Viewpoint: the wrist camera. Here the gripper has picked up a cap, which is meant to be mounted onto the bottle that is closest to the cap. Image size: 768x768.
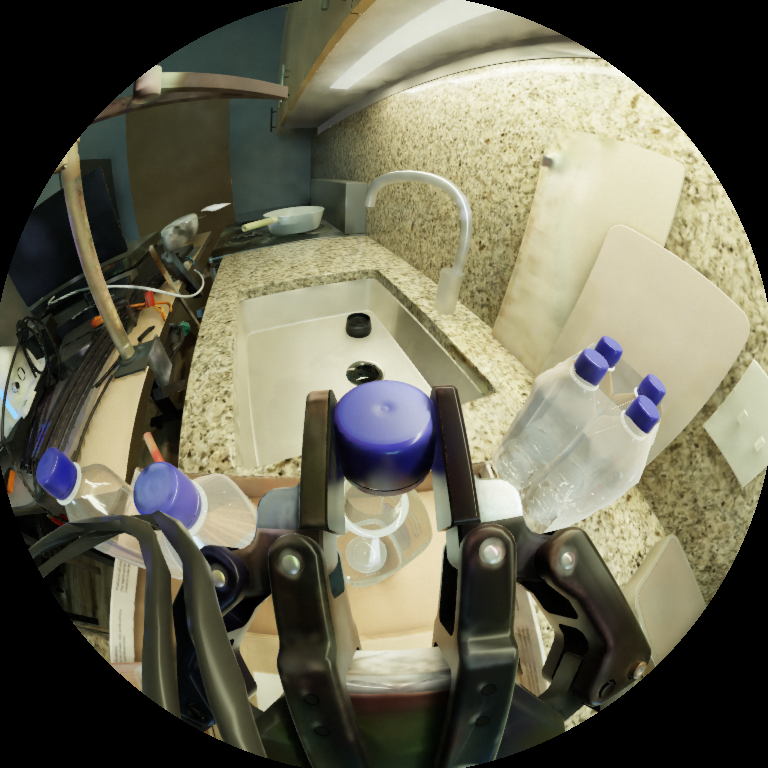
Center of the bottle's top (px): (374, 487)
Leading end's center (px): (386, 458)
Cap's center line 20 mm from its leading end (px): (384, 413)
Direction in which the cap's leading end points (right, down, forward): [0.02, 0.79, 0.61]
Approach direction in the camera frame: [-0.07, 0.71, 0.70]
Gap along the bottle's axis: 24.3 mm
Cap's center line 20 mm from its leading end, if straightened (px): (392, 420)
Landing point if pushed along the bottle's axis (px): (381, 487)

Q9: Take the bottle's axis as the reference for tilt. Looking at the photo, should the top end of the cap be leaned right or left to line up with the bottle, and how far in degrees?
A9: Right, 6°

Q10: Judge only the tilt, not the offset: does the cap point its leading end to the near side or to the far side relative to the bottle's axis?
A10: Near side

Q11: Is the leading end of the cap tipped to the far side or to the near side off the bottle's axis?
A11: Near side

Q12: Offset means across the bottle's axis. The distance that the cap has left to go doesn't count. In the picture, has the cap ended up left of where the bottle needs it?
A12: No
